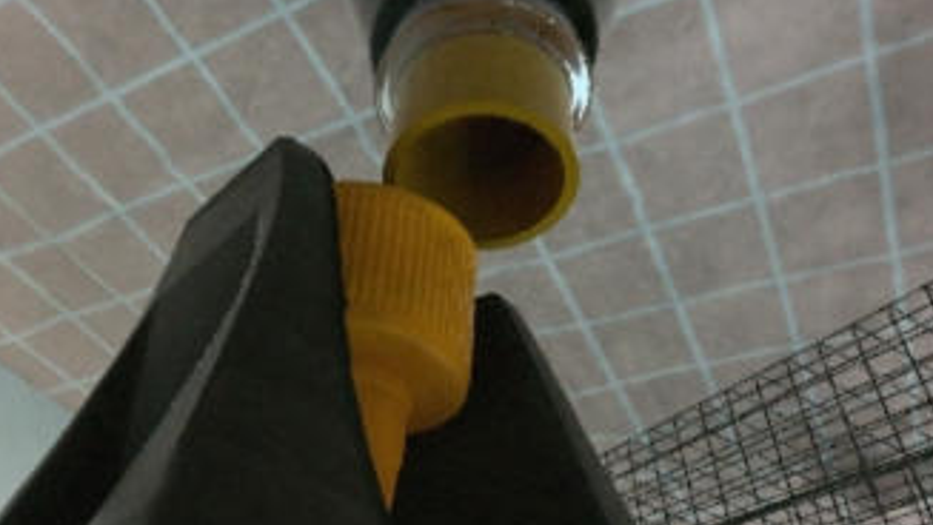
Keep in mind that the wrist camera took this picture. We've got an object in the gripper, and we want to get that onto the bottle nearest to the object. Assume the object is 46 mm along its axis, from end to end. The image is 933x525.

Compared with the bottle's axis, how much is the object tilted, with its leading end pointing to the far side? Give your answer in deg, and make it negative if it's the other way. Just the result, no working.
-6

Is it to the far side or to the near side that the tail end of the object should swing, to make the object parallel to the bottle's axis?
near side

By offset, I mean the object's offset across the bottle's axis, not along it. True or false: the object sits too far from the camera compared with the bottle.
True

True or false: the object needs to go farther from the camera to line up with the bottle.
False
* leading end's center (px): [361, 258]
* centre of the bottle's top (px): [478, 183]
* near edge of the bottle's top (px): [491, 101]
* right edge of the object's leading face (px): [477, 267]
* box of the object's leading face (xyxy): [247, 177, 478, 322]
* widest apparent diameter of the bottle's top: 197 px
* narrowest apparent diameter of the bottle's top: 148 px
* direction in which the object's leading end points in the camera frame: [0.13, -0.79, 0.60]
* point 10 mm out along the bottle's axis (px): [478, 237]
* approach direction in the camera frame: [0.13, -0.73, 0.67]
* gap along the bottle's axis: 0.0065 m
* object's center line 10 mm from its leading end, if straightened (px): [352, 315]
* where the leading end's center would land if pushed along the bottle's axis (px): [366, 225]
